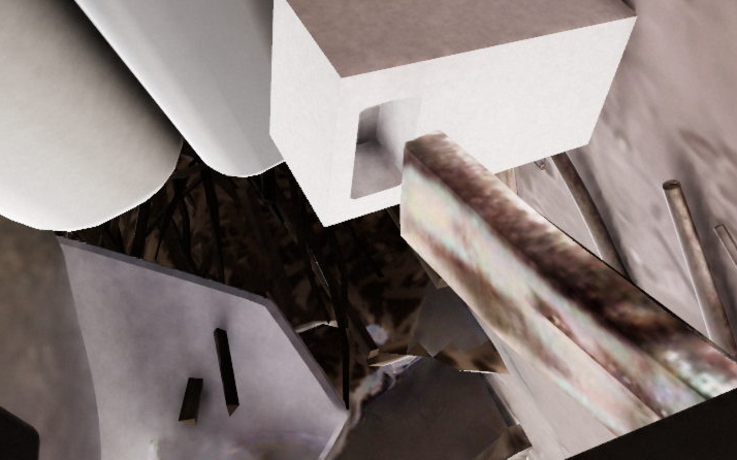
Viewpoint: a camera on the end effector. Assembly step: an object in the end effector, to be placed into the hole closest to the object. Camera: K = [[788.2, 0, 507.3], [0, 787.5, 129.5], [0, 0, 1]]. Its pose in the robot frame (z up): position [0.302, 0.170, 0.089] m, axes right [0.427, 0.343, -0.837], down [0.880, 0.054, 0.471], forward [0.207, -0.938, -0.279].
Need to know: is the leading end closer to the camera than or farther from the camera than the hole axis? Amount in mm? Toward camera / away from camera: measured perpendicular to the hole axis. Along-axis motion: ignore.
9.8 mm closer

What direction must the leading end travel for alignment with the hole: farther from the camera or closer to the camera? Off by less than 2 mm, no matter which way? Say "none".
farther

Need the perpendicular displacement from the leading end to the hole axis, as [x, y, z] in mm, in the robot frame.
[7.3, -6.7, -0.3]

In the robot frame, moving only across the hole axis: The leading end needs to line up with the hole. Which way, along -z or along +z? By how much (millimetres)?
0.3 mm -z

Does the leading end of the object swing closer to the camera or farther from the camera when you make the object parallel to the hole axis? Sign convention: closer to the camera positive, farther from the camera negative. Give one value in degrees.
2.2

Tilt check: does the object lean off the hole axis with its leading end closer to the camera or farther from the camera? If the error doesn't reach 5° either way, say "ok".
ok

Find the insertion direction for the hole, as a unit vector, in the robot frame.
[-0.68, -0.73, 0.00]

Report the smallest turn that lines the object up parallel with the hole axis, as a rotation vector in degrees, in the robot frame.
[8, -7, -4]
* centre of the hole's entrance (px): (385, 148)
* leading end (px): (416, 179)
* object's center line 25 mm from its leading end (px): (504, 255)
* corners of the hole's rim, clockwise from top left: (360, 108), (423, 93), (406, 184), (348, 201)
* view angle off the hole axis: 52.4°
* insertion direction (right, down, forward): [-0.54, -0.64, 0.55]

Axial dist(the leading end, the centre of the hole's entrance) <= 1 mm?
no
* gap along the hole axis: 17.8 mm
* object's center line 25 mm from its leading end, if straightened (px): (485, 276)
